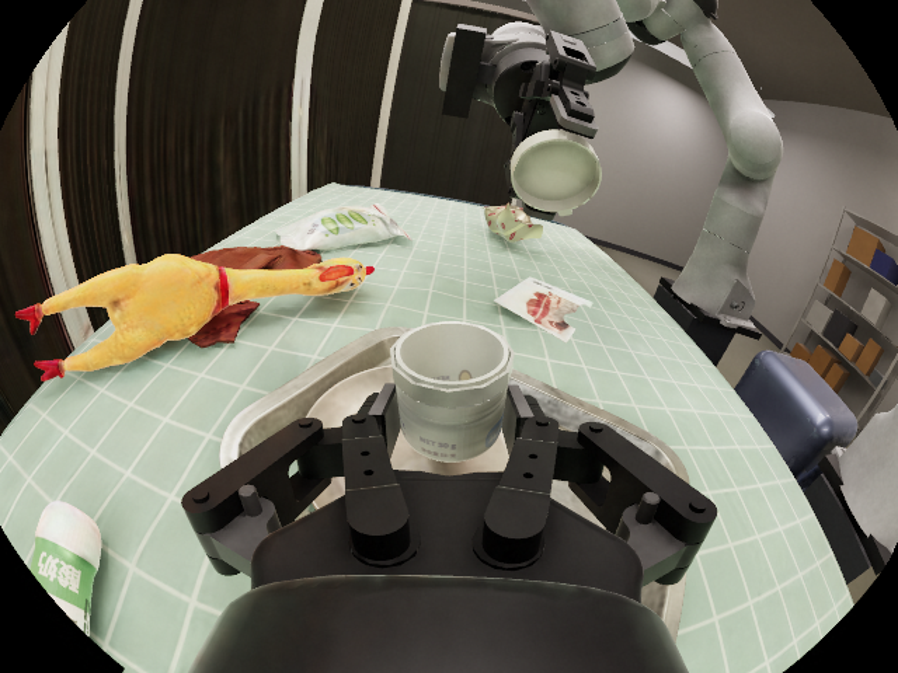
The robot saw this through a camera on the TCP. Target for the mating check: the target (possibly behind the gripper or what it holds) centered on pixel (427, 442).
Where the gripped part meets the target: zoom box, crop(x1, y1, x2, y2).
crop(200, 193, 680, 673)
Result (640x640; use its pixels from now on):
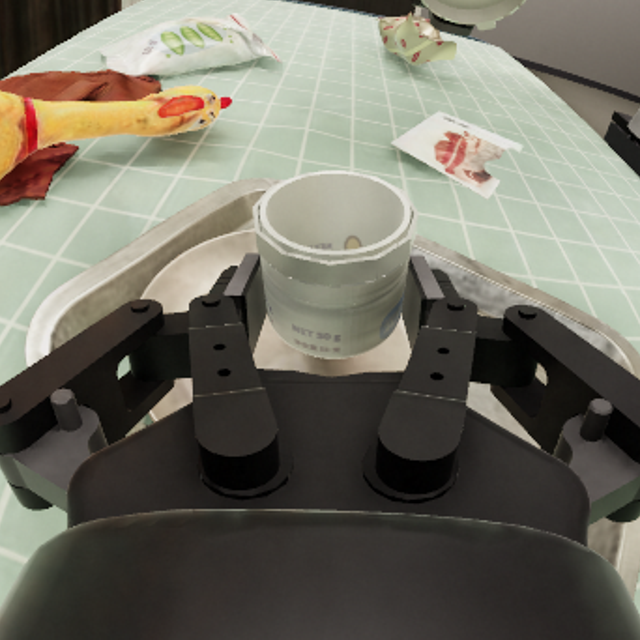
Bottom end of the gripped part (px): [334, 312]
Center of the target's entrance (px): [301, 332]
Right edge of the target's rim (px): [460, 365]
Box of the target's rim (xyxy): [133, 229, 459, 490]
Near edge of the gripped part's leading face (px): [324, 360]
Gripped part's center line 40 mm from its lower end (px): [335, 223]
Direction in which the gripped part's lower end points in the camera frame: [0.00, 0.86, 0.52]
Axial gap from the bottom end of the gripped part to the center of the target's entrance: 22.3 mm
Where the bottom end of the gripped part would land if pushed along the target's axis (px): [324, 349]
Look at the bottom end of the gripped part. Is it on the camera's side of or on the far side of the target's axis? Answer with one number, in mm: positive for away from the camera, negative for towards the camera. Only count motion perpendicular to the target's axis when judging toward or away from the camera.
-5.5
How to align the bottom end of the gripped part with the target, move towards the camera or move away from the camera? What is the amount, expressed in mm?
Away, 5.5 mm
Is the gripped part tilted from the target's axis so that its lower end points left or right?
Right
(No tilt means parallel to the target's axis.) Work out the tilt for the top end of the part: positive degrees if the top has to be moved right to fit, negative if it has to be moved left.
+10°
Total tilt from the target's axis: 10°
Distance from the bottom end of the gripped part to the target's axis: 11.6 mm
